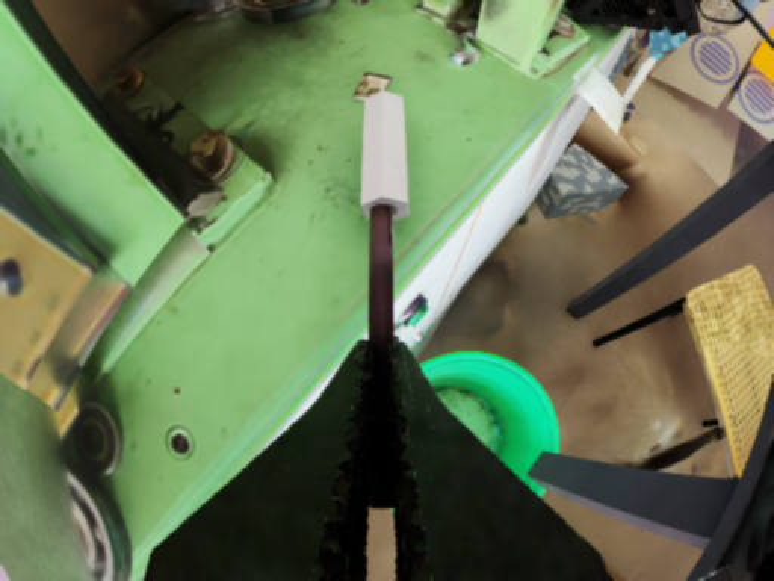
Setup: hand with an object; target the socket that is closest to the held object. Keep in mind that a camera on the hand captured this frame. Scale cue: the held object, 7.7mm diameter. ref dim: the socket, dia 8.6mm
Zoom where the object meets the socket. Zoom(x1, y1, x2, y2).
zoom(300, 150, 460, 310)
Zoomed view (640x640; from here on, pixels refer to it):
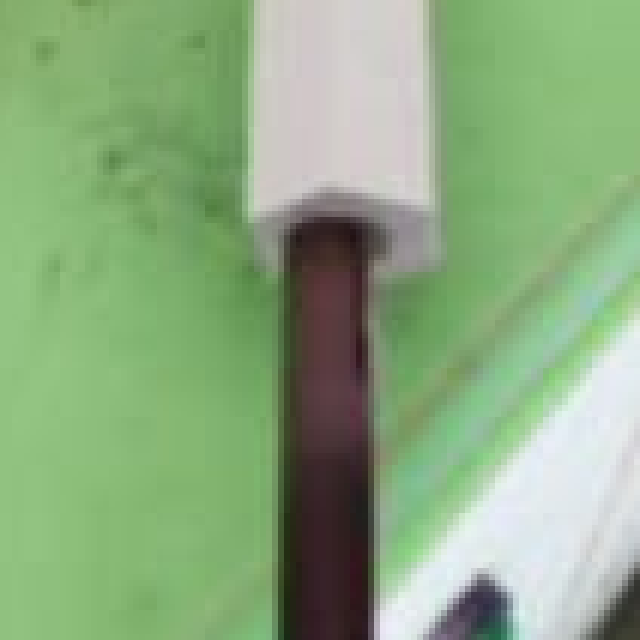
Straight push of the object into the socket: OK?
Not yet. Swing the object's back end 4° away from the camera, pivoting on its leading end. Move the object 1.6 mm right and 3.8 mm away from the camera. Then guide it straight in.
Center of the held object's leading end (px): (325, 242)
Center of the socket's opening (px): (344, 243)
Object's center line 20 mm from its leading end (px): (325, 449)
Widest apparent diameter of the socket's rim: 96 px
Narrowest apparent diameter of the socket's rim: 49 px
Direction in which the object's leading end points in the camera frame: [-0.01, -0.92, 0.38]
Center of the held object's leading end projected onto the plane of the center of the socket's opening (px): (325, 220)
